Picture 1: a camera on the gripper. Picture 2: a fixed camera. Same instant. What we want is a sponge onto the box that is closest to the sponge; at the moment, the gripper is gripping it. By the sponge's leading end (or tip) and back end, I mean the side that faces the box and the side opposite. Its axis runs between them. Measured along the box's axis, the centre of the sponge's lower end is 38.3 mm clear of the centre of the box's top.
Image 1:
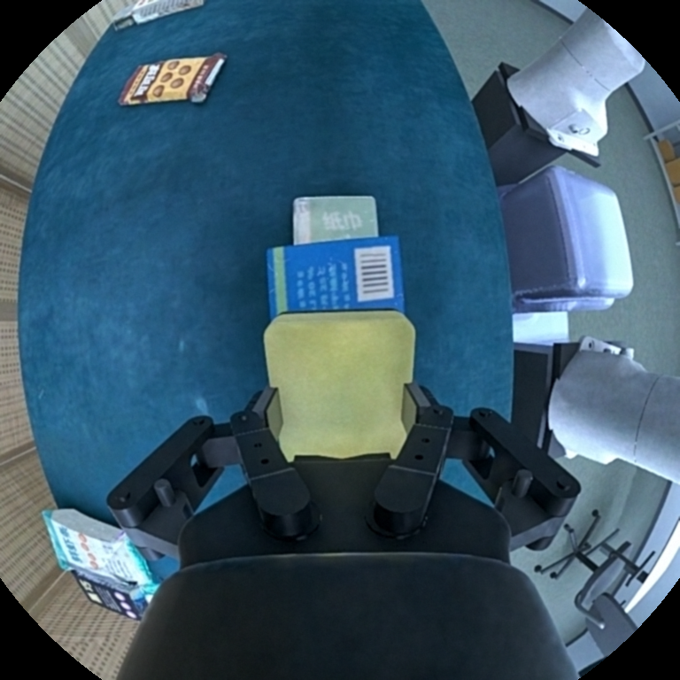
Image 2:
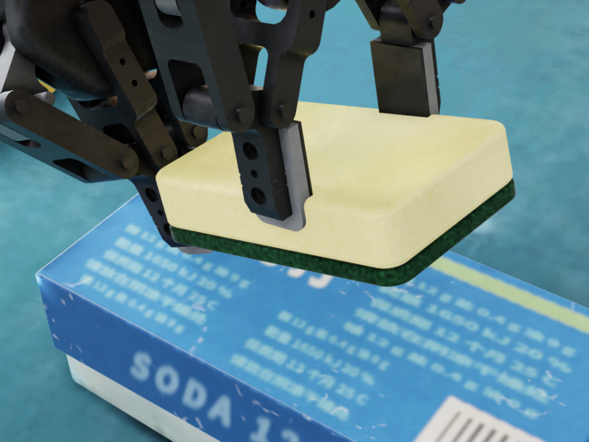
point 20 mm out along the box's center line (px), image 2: (330, 265)
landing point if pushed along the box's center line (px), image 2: (344, 296)
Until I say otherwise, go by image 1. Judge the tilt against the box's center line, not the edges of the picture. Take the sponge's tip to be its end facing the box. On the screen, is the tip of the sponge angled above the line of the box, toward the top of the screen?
Yes
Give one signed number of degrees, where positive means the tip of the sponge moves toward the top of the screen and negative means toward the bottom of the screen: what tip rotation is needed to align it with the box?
-16
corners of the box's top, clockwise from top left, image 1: (265, 242), (398, 235), (410, 496), (295, 511)
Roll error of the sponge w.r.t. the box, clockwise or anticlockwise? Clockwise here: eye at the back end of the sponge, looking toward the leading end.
clockwise
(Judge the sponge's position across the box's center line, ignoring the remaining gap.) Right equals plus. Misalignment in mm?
-6.5 mm
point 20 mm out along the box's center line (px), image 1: (348, 390)
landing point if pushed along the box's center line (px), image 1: (336, 384)
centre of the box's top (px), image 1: (345, 384)
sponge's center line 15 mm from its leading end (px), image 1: (341, 410)
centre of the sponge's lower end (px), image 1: (341, 397)
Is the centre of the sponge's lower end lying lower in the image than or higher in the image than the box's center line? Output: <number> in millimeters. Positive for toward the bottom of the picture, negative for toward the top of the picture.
0.1
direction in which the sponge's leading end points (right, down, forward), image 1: [-0.01, -0.32, 0.95]
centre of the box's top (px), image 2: (333, 305)
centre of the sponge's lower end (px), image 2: (339, 217)
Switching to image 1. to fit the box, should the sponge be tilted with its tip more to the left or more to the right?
left
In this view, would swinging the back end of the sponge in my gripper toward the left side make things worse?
Yes
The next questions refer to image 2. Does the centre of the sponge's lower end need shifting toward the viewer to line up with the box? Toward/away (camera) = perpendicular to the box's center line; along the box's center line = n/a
yes
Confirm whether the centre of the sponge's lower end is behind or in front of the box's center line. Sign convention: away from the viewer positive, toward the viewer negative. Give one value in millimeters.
4.8
